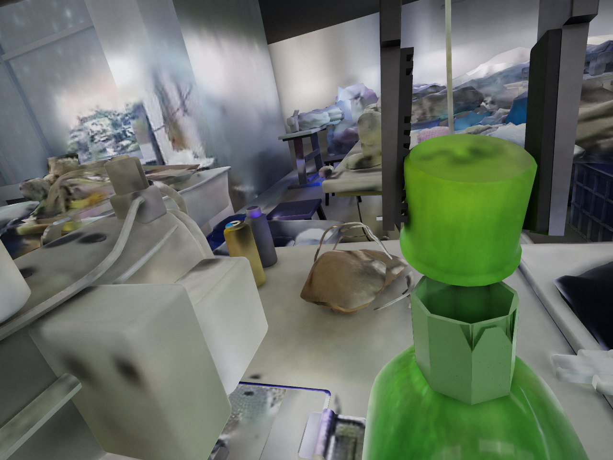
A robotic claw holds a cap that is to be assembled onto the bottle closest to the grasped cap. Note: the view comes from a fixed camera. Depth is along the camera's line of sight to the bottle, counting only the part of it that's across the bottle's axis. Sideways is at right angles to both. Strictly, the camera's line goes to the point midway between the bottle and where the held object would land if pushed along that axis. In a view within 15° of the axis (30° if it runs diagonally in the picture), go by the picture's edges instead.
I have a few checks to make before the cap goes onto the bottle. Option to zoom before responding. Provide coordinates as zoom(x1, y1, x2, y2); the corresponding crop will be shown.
zoom(310, 120, 560, 370)
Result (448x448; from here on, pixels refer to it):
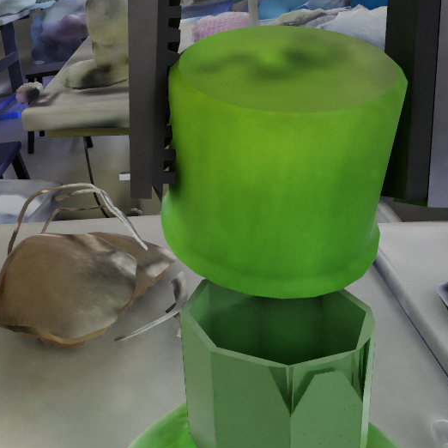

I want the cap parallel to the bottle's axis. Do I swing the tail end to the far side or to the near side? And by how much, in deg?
Far side, 15°

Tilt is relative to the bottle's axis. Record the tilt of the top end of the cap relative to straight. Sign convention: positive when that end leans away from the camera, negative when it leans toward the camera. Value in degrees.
-15°

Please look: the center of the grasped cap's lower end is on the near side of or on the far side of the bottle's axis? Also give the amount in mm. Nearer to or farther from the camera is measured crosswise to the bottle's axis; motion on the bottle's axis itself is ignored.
Far side, 15 mm

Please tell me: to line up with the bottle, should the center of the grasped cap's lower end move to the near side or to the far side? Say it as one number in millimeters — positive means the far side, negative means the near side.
-15

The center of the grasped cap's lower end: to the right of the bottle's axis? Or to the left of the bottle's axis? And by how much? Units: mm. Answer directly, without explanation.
Left, 2 mm

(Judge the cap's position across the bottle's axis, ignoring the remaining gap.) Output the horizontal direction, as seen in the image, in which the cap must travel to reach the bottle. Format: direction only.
right

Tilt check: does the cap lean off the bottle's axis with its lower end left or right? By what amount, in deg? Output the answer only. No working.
Left, 9°

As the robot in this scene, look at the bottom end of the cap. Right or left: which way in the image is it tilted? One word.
left

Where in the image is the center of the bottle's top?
x=272, y=311

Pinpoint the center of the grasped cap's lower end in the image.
x=261, y=226

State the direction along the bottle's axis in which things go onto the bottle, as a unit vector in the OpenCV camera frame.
[0.19, 0.92, 0.35]

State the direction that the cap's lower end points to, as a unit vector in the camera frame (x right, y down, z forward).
[0.14, 0.77, 0.62]

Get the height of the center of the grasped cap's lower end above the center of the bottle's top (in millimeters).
9 mm

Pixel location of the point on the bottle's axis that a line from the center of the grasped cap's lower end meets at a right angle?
x=272, y=265

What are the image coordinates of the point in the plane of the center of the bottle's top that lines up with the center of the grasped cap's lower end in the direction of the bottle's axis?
x=262, y=268
